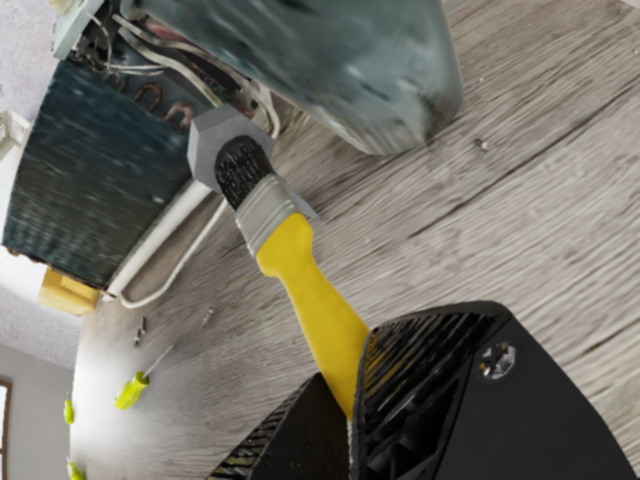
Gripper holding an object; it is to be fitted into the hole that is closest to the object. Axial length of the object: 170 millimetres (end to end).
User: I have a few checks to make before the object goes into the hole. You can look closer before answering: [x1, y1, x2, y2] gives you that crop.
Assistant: [50, 40, 340, 330]
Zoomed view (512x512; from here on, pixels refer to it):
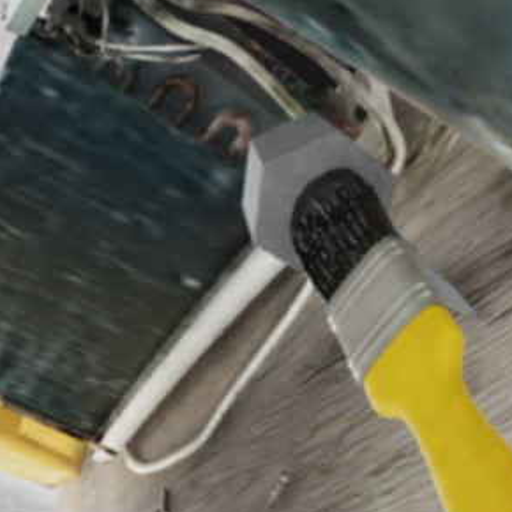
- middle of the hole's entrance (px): (326, 209)
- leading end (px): (331, 216)
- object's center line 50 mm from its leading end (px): (392, 328)
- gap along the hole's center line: 17.8 mm
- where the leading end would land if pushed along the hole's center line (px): (318, 198)
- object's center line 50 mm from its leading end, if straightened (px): (386, 294)
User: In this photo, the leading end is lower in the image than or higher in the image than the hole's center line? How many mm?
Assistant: higher, 4.2 mm
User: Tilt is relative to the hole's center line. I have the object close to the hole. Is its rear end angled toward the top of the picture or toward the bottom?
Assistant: Bottom
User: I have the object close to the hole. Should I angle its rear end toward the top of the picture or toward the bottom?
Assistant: Top
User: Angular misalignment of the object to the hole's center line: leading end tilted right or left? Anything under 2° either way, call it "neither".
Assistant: neither
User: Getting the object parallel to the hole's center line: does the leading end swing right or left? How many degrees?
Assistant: right, 1°
